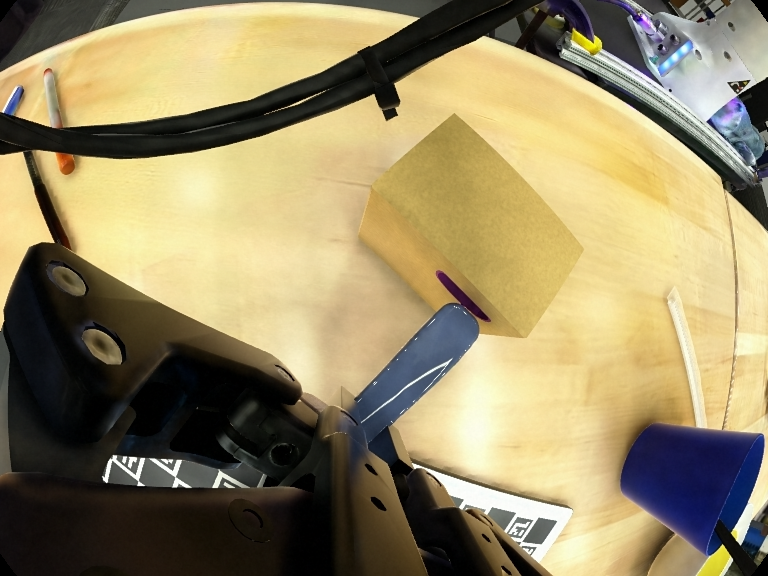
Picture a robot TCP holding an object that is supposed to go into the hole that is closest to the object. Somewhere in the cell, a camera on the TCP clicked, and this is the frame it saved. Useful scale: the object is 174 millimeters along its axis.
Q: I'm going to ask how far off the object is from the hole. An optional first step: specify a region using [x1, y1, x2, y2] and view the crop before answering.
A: [290, 230, 540, 480]
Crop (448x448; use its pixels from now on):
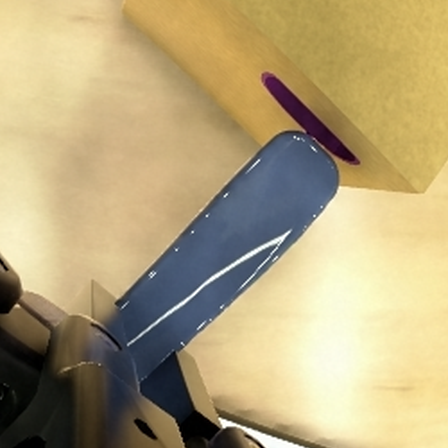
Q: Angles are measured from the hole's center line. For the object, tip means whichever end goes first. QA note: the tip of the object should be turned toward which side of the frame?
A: Left
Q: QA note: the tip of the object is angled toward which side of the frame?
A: Right
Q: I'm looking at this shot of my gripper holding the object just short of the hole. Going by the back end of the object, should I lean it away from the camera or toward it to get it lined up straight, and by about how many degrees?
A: Toward the camera, 10.3°
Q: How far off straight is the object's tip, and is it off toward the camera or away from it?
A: 10.3°, toward the camera
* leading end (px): (321, 146)
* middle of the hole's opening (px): (307, 120)
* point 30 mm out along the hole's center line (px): (206, 236)
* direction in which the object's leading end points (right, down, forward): [0.68, -0.73, -0.02]
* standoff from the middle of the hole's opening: 2.3 mm
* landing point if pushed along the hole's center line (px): (328, 138)
